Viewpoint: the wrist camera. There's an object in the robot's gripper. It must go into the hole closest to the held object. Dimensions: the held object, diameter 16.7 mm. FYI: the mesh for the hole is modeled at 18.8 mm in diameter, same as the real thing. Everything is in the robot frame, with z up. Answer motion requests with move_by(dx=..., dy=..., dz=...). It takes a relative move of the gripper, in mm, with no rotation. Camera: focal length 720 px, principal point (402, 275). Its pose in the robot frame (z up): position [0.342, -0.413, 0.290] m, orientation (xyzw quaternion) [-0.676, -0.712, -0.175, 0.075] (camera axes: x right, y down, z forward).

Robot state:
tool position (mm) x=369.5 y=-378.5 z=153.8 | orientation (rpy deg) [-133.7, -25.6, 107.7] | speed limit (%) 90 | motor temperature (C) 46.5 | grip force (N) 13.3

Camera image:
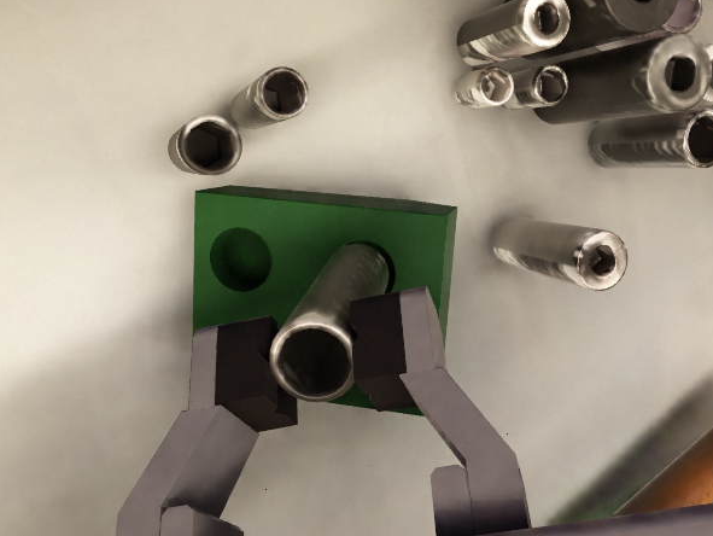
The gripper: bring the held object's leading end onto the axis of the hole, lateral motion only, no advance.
move_by(dx=1.9, dy=-0.9, dz=-0.7)
